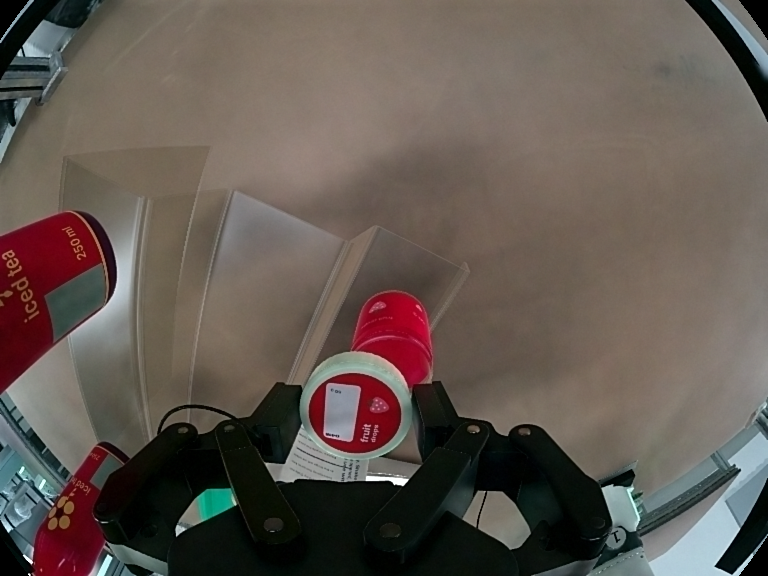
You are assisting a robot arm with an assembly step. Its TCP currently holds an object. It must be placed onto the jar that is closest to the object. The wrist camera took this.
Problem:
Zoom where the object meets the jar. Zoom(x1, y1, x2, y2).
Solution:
zoom(220, 280, 440, 500)
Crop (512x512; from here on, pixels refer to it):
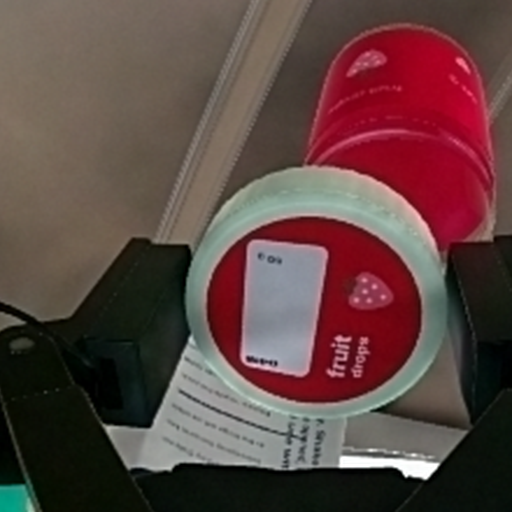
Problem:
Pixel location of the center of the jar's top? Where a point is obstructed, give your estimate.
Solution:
[393, 257]
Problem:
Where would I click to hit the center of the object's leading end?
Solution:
[319, 280]
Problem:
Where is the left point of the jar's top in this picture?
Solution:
[294, 247]
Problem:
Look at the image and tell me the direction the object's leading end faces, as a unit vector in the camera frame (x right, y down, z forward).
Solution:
[-0.02, -0.09, 1.00]
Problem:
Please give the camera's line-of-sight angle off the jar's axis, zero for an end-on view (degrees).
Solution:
42°
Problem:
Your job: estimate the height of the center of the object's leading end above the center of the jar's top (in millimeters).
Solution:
10.9 mm
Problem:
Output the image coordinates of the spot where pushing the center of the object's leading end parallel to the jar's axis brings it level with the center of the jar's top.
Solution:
[324, 249]
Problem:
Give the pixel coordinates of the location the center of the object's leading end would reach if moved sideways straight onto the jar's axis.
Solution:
[392, 289]
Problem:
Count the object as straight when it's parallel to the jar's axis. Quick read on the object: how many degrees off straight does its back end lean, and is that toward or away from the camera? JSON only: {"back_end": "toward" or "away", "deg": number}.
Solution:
{"back_end": "toward", "deg": 19}
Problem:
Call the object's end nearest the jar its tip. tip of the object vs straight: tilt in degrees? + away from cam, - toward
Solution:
+19°
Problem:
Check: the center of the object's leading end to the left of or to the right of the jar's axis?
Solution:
Left
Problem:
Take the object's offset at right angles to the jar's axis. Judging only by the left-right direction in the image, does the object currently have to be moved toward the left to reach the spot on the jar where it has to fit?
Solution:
No
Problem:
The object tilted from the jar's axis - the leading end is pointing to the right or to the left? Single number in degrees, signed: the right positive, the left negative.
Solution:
-2
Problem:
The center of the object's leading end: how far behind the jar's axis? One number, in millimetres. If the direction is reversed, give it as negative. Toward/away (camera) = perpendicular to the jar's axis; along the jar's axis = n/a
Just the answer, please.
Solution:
-0.4
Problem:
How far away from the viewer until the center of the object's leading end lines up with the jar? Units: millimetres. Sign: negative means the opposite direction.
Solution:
0.4
